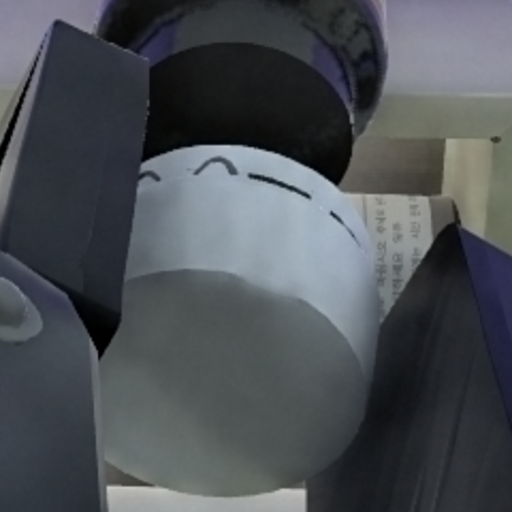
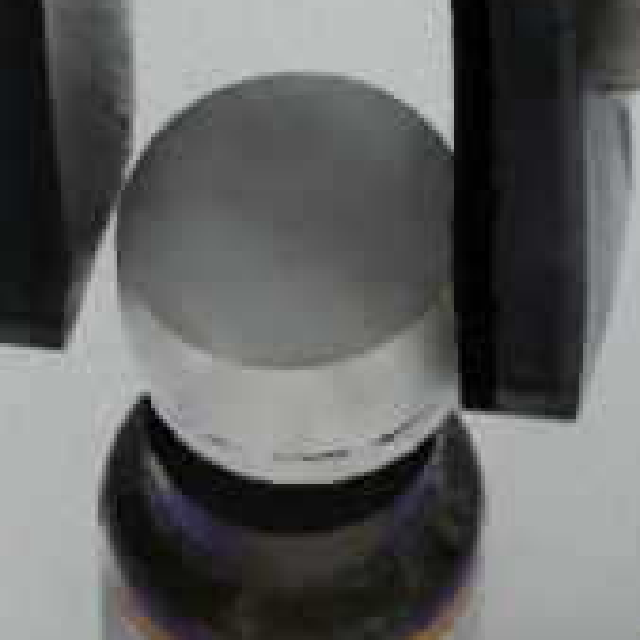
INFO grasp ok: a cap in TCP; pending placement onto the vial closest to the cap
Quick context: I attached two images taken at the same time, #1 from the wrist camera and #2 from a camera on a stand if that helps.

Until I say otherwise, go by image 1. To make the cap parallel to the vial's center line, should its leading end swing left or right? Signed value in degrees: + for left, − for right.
+4

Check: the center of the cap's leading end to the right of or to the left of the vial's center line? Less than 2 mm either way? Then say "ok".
ok

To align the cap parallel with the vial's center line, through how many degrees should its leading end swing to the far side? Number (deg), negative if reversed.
+1

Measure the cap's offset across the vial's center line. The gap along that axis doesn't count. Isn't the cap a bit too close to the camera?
No
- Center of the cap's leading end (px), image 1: [231, 257]
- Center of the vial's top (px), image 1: [234, 141]
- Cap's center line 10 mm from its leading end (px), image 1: [214, 354]
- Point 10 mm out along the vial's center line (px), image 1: [228, 224]
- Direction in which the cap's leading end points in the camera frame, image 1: [0.06, -0.57, 0.82]
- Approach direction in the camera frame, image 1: [-0.01, -0.56, 0.83]
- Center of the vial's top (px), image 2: [292, 409]
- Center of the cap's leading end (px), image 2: [308, 338]
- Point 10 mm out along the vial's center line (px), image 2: [292, 317]
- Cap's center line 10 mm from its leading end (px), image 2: [296, 249]
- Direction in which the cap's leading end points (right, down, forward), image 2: [0.05, 0.54, 0.84]
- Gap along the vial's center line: 11 mm
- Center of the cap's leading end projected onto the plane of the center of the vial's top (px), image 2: [308, 438]
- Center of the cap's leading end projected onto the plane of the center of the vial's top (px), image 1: [237, 165]
